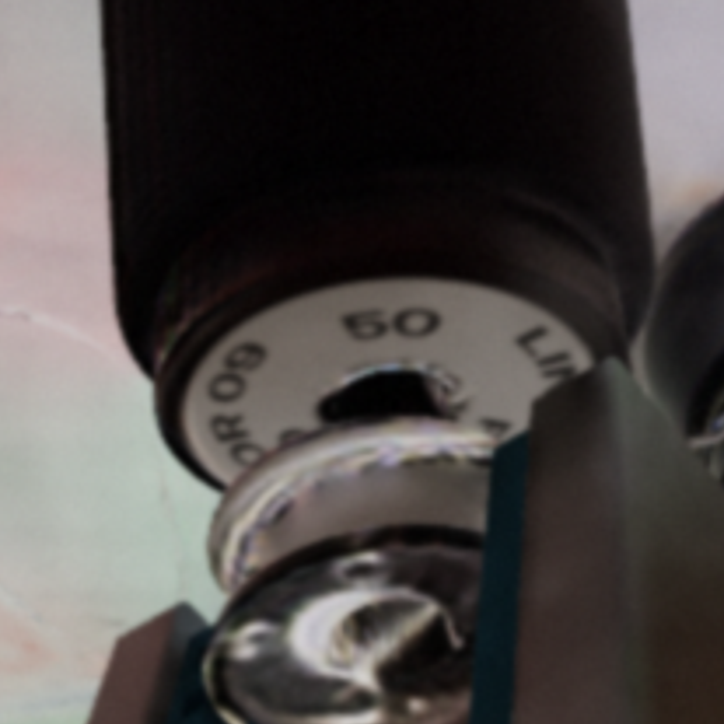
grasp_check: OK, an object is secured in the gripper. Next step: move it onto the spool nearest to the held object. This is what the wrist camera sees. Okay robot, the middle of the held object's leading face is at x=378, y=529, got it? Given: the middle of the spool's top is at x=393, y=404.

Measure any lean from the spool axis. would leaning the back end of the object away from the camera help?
yes
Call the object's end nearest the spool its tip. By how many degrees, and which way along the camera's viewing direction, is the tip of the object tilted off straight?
7.5° away from the camera
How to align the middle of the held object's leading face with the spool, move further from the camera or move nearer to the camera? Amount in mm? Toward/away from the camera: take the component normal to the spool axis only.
3.6 mm further
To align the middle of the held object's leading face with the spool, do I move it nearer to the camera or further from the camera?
Further
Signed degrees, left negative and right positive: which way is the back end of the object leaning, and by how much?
+3.5°
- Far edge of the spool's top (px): x=399, y=528
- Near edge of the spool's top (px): x=384, y=255
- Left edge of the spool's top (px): x=153, y=418
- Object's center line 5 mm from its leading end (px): x=387, y=596
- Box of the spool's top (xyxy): [154, 256, 632, 528]
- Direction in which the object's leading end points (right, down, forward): [-0.07, -0.65, 0.76]
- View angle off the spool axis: 56.0°
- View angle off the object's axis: 52.1°
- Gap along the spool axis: 11.5 mm
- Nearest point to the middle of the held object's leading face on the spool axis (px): x=403, y=557
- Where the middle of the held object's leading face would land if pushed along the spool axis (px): x=369, y=374
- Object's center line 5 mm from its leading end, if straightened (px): x=383, y=602
